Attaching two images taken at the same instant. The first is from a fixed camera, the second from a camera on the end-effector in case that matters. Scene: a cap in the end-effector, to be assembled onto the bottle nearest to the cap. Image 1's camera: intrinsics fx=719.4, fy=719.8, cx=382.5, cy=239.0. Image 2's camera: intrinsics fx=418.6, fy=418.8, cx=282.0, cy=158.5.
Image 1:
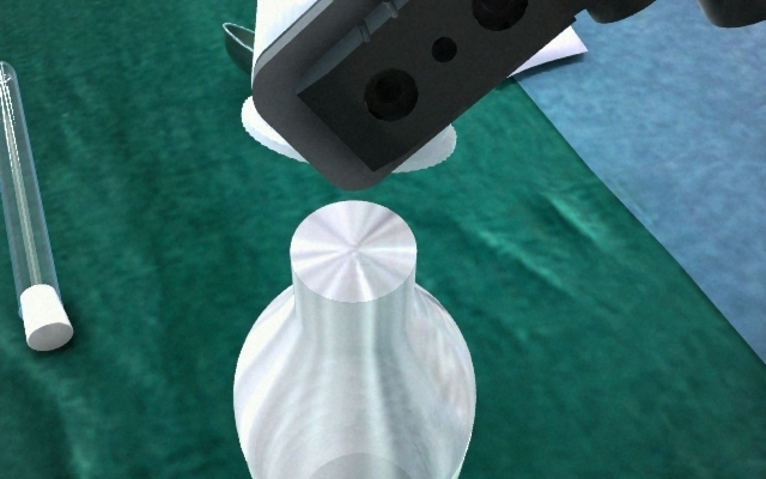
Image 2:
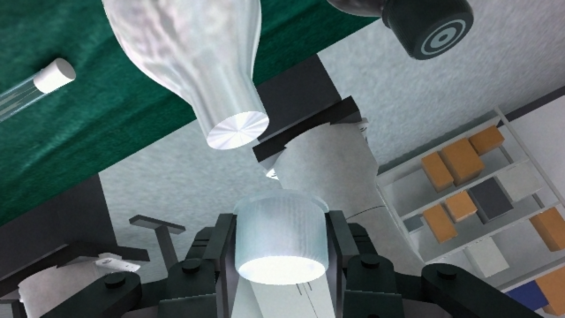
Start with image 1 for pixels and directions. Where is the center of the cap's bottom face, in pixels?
(349, 127)
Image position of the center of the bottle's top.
(353, 248)
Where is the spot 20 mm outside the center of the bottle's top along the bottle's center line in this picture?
(351, 183)
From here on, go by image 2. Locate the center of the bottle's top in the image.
(238, 131)
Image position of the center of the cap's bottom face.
(281, 212)
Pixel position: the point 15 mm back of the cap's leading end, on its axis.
(281, 251)
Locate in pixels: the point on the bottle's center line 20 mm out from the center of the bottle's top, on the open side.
(257, 175)
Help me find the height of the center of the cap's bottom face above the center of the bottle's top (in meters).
0.0368
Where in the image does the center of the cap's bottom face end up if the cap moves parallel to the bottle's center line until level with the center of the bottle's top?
(245, 129)
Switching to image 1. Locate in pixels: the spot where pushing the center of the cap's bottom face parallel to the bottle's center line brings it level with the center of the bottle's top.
(354, 258)
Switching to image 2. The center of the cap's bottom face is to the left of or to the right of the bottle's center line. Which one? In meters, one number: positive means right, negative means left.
0.0026
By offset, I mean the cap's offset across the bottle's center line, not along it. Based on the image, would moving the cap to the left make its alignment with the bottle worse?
No
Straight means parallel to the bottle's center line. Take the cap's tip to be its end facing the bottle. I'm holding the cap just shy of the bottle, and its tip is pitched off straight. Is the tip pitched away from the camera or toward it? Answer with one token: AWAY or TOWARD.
AWAY
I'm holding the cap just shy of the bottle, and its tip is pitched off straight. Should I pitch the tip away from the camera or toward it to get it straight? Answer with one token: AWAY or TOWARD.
TOWARD
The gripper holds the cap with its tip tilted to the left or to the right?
The tip is tilted to the right.
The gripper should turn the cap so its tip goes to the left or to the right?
So the tip goes to the left.
